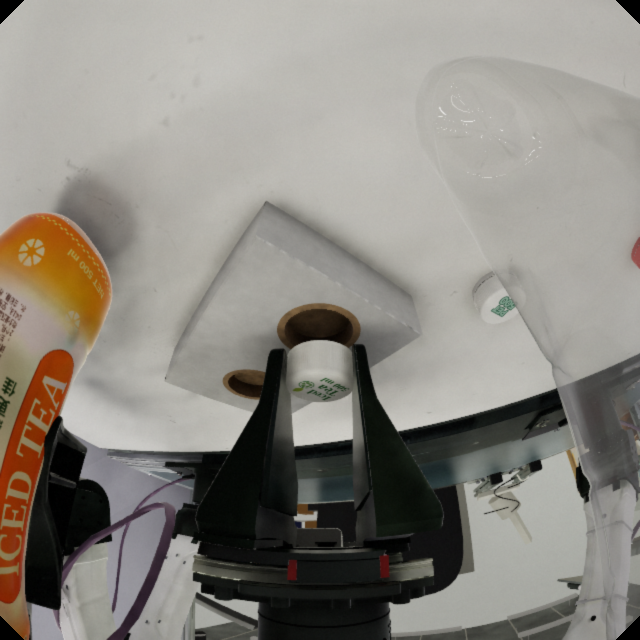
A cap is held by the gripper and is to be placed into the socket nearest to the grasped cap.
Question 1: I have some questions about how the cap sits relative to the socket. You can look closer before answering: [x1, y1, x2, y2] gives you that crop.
[270, 270, 400, 400]
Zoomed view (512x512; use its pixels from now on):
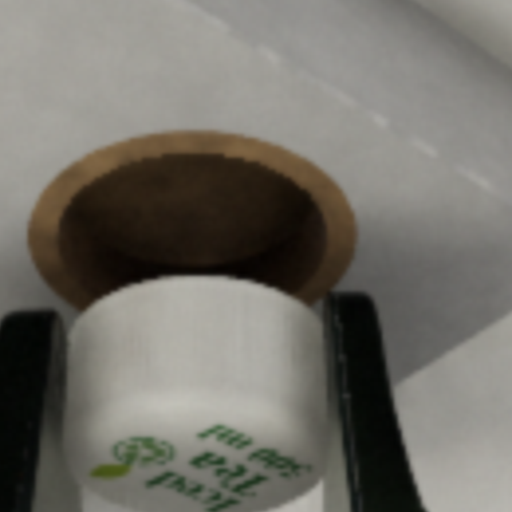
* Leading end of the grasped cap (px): (198, 352)
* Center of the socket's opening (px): (192, 246)
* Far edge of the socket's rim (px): (193, 323)
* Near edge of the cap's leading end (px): (198, 274)
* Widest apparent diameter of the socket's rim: 271 px
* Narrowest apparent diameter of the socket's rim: 170 px
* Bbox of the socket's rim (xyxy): [57, 153, 327, 323]
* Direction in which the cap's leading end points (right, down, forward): [0.00, -0.76, 0.65]
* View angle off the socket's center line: 51°
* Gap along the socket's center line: 9.6 mm
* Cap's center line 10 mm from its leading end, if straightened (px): (199, 426)
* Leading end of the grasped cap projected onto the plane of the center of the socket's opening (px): (197, 286)
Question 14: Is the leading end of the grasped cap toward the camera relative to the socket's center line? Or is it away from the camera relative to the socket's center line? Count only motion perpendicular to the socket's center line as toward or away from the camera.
Away
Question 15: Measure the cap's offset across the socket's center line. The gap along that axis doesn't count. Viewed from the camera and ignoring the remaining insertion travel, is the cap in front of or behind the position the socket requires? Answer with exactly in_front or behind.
behind
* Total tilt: 1°
